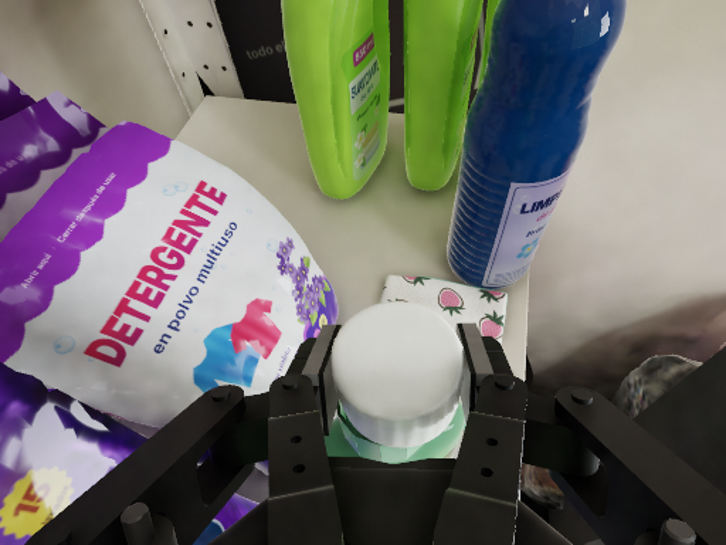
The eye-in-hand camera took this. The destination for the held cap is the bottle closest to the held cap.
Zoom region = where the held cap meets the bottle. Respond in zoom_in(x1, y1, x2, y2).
zoom_in(260, 250, 520, 510)
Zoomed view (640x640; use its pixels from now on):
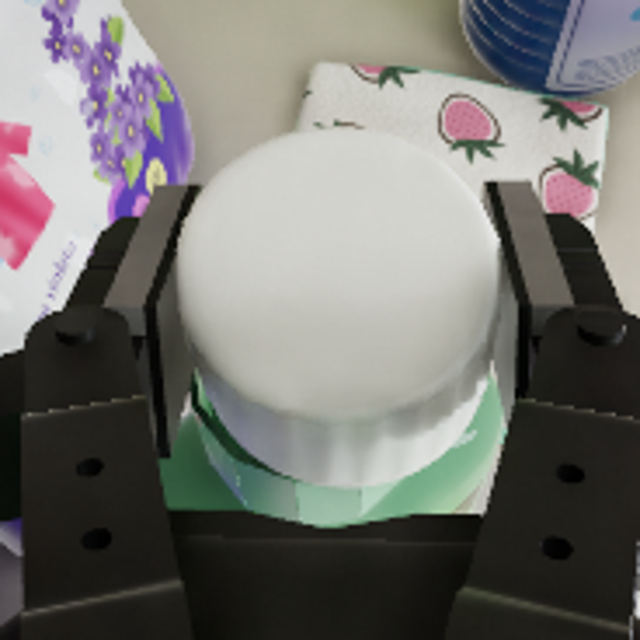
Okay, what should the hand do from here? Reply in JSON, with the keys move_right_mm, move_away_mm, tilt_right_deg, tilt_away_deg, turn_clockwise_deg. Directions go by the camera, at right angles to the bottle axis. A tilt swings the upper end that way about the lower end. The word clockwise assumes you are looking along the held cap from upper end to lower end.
{"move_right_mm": -6.1, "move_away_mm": 0.2, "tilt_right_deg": 1, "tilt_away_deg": 3, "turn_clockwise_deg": 0}
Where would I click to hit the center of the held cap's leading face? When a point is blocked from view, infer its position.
(343, 346)
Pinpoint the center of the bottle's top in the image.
(303, 354)
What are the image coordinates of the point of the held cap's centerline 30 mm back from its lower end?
(338, 271)
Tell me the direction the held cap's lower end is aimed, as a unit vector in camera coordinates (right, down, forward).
[0.09, 0.54, 0.84]
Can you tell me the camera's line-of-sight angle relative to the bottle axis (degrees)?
21 deg
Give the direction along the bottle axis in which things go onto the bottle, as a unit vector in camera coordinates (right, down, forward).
[0.07, 0.58, 0.81]
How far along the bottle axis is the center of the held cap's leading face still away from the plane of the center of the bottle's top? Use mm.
3.2 mm
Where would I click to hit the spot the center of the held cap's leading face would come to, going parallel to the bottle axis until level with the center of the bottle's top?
(343, 354)
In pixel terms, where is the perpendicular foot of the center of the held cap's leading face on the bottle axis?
(303, 346)
